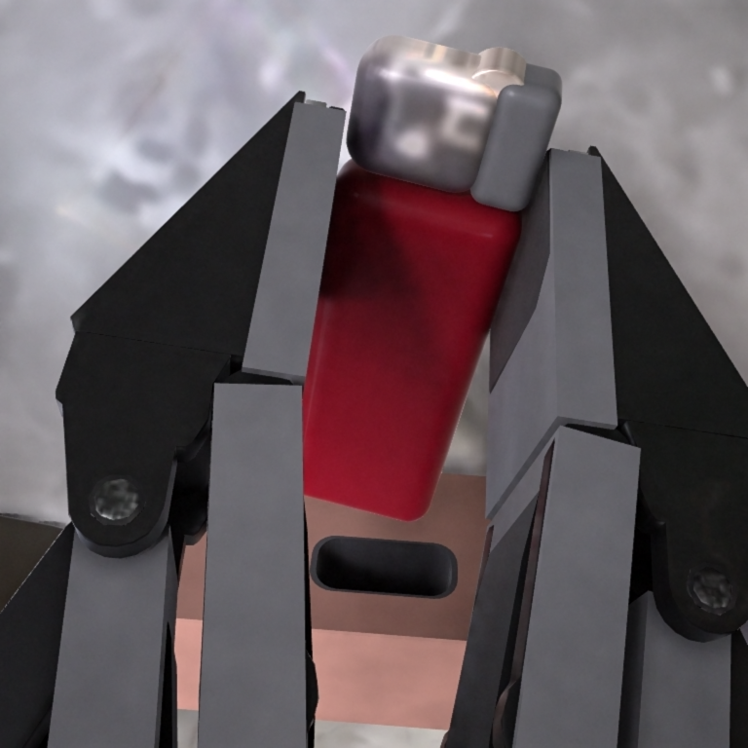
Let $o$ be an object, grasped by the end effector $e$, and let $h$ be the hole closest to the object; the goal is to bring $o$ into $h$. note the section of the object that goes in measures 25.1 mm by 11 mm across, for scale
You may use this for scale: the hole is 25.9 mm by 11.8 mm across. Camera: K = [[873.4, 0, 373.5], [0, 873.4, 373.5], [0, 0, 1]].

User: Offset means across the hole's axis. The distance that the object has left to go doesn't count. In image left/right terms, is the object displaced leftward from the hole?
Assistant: Yes

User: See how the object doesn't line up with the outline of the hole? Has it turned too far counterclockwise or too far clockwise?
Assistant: clockwise

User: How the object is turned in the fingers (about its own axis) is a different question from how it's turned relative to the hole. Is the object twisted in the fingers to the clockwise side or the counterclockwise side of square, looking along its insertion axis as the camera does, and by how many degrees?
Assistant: the clockwise side, 8 degrees

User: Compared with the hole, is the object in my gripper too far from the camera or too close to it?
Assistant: It's too close to the camera.

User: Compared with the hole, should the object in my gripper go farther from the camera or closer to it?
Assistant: It should go farther from the camera.

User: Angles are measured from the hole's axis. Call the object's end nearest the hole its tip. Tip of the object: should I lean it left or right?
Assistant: Right.

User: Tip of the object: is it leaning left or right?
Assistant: Left.
